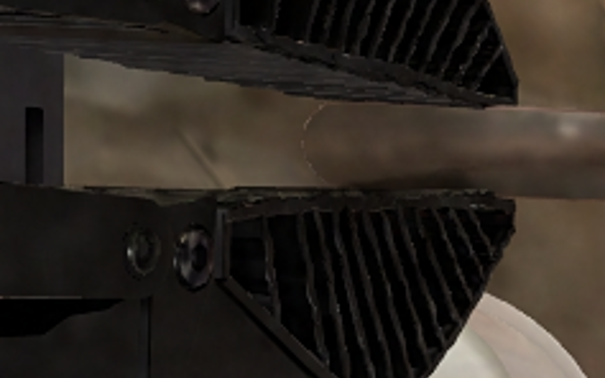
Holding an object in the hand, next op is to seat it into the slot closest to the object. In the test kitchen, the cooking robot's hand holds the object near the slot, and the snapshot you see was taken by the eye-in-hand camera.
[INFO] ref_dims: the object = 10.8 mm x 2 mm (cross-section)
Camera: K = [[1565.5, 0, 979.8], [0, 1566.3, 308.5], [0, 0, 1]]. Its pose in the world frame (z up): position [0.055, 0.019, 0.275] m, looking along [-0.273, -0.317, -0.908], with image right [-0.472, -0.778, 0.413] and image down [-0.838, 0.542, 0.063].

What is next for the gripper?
Roll the object 10° clockwise, as seen from its rear end. Shift the object 0.0025 m toward the bottom of the picture. Then push it straight in.

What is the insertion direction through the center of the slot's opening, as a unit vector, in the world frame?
[0.47, 0.73, -0.50]

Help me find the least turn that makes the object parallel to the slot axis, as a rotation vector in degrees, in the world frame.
[1, 0, 1]

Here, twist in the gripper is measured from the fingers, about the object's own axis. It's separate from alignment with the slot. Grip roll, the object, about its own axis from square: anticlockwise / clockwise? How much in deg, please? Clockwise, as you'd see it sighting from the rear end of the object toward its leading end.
9° anticlockwise

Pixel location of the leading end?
[305, 143]

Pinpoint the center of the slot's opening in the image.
[34, 156]

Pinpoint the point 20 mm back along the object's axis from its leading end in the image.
[464, 150]

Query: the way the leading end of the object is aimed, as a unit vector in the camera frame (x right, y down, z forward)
[-0.99, -0.05, 0.11]

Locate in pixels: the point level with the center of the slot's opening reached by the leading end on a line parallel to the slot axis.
[35, 136]

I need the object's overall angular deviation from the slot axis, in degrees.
1
